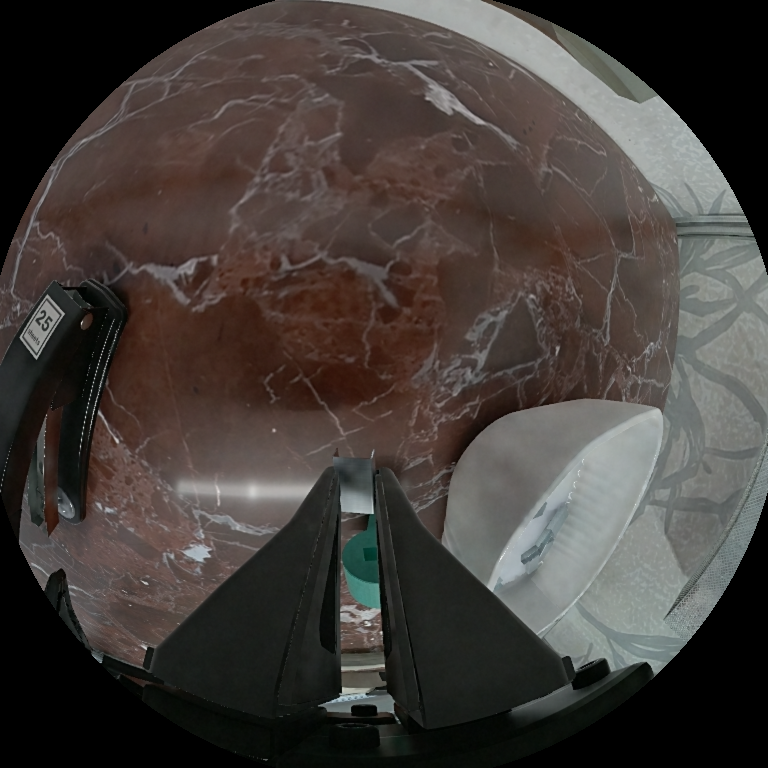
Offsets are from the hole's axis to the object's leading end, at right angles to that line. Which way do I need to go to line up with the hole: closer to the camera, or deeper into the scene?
Deeper into the scene.

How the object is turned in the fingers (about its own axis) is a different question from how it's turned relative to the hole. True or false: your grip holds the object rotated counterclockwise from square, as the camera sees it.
False

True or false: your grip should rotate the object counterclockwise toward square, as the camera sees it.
True

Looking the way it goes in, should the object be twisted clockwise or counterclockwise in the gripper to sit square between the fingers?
It should be twisted counterclockwise in the gripper.

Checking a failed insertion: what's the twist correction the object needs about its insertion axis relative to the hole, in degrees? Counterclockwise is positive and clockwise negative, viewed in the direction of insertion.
10°

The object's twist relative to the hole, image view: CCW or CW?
CW

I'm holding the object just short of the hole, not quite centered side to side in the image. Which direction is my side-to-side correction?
Rightward.
